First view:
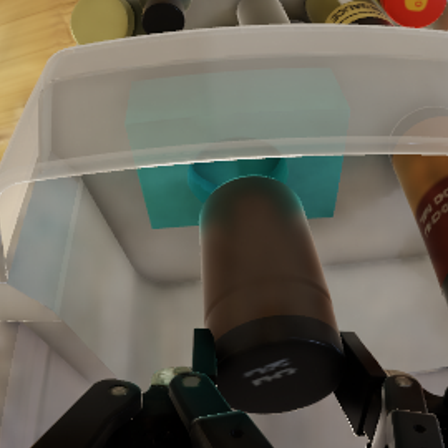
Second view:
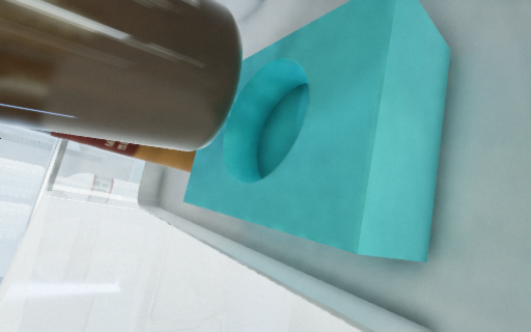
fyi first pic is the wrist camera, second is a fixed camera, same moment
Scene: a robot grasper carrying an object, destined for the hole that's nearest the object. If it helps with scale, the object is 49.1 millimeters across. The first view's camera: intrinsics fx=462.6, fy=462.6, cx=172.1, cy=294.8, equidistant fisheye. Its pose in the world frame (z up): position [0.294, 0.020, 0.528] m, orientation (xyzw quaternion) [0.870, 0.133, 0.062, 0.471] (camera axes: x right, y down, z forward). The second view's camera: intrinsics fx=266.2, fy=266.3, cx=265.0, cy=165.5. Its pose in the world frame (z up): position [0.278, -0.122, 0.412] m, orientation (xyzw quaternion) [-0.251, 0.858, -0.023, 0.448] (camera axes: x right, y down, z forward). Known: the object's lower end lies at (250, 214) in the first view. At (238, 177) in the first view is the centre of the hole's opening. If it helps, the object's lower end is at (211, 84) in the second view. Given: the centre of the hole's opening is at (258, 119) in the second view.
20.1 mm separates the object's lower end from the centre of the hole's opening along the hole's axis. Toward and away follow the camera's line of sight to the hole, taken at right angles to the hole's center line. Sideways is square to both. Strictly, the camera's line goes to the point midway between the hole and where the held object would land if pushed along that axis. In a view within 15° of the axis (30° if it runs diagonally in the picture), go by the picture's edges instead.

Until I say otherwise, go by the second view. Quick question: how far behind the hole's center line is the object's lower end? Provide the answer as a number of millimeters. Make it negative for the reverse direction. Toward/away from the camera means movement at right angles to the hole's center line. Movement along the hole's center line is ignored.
6.2

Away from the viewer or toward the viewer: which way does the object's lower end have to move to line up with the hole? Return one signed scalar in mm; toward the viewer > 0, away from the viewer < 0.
6.2

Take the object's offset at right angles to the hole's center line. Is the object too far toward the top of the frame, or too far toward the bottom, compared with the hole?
Too far toward the top

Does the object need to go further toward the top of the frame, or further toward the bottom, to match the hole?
Further toward the bottom

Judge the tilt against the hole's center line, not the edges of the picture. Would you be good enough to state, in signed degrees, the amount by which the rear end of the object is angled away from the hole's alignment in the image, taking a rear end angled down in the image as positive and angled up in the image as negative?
+9°
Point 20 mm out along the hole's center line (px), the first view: (241, 205)
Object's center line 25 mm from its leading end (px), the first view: (257, 249)
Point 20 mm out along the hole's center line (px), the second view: (212, 98)
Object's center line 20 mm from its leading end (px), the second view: (151, 65)
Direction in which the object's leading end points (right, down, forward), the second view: [0.80, 0.11, 0.59]
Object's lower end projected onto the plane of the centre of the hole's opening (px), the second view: (255, 106)
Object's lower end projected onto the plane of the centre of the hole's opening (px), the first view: (246, 185)
